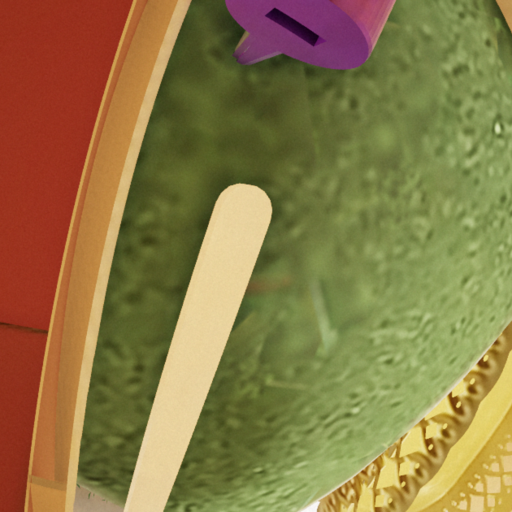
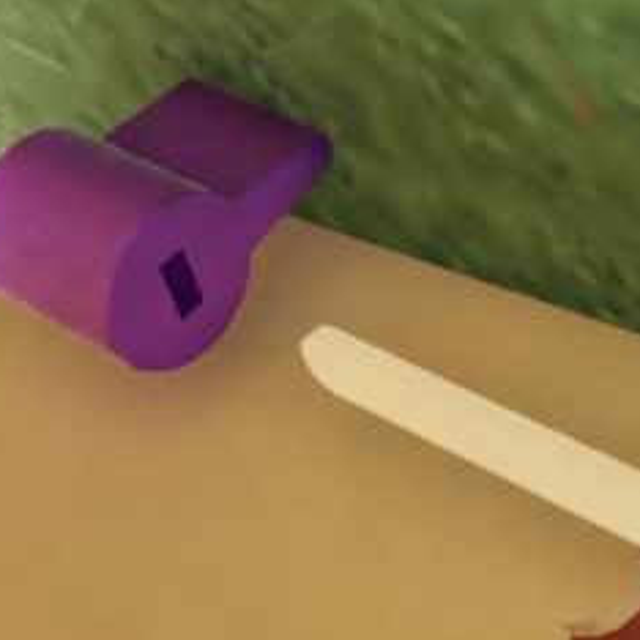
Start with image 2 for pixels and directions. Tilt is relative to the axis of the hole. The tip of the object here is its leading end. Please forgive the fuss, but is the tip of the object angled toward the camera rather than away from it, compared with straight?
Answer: No

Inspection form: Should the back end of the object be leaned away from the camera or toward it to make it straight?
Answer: The back end should be leaned 7° away from the camera.

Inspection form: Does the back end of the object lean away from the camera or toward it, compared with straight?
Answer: The back end leans 7° toward the camera.

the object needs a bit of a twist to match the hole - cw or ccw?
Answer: ccw

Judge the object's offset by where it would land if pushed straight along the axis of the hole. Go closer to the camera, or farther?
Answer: Farther.

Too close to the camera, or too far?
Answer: Too close.

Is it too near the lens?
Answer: Yes
